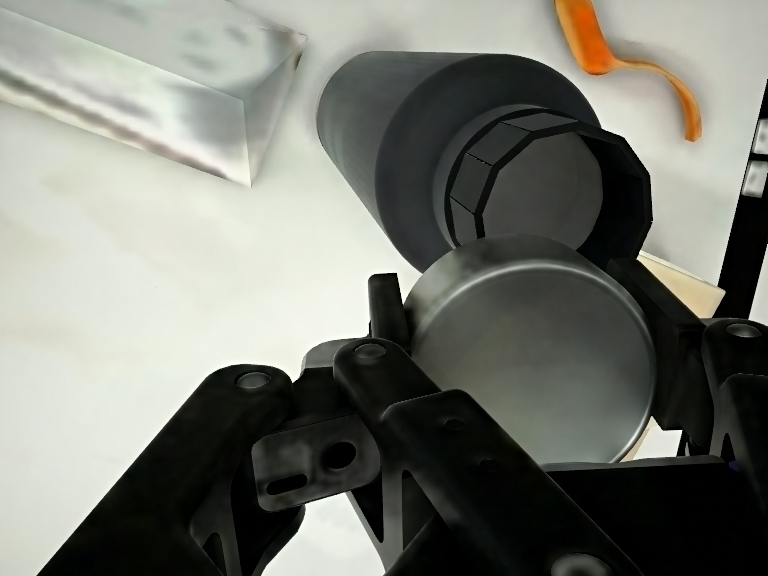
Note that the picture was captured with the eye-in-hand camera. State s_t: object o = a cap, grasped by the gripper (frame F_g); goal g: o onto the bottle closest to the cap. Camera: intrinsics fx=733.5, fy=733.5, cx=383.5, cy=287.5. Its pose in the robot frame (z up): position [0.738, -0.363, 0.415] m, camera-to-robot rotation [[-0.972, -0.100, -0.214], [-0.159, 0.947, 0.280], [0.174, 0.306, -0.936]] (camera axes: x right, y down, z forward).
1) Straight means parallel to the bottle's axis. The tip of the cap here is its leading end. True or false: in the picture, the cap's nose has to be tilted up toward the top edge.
True
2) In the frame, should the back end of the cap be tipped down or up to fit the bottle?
down
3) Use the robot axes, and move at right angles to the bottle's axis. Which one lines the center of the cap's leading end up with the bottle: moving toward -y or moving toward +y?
-y
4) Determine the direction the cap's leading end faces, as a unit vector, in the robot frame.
[-0.17, 0.03, -0.99]
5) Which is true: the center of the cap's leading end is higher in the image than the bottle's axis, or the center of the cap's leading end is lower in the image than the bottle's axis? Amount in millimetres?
Lower, 24.5 mm
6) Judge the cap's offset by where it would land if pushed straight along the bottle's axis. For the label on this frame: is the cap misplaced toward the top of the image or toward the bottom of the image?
Bottom
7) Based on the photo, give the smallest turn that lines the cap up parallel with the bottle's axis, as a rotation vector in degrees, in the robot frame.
[-2, -10, 0]
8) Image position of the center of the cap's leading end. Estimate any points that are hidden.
(508, 344)
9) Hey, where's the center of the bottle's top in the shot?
(565, 218)
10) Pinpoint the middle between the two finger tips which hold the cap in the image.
(498, 299)
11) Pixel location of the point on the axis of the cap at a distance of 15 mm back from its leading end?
(521, 370)
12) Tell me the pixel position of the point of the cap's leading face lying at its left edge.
(394, 346)
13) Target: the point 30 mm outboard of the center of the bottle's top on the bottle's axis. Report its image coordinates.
(629, 251)
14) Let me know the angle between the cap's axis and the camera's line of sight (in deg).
22 deg
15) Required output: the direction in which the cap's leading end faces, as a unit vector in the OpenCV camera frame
[-0.02, -0.26, 0.97]
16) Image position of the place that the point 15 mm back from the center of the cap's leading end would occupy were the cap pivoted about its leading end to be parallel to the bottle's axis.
(533, 373)
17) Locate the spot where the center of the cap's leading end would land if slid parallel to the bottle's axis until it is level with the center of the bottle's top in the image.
(488, 321)
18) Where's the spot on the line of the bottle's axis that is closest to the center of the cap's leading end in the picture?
(593, 232)
